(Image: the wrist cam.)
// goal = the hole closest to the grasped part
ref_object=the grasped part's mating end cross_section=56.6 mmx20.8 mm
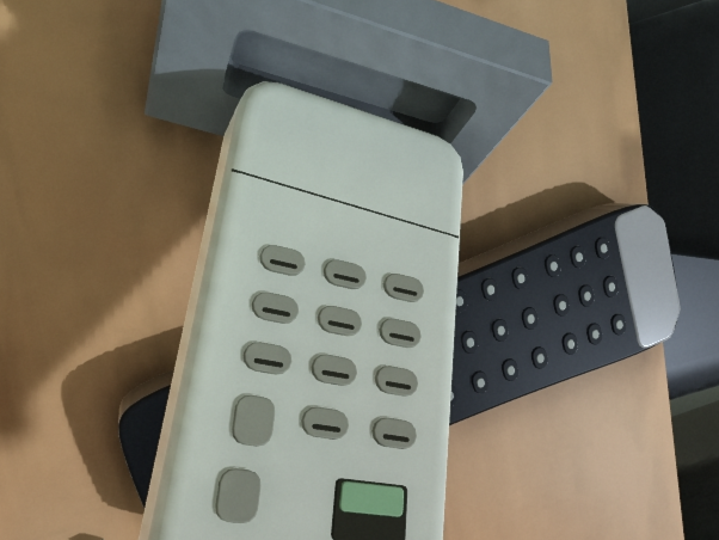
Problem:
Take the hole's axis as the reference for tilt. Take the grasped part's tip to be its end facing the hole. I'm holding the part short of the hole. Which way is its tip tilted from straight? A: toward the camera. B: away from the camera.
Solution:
A

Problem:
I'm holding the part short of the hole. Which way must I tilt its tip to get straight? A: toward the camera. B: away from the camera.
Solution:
B

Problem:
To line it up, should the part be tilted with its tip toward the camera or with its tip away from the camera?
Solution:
Tilt it 5.6° with its tip away from the camera.

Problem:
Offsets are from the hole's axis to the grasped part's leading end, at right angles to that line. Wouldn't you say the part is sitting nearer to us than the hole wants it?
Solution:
No

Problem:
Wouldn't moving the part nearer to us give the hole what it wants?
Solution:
Yes

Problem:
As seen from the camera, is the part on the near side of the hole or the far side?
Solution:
far

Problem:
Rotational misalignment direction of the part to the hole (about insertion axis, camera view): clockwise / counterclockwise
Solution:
clockwise

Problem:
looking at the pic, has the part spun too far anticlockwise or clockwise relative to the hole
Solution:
clockwise
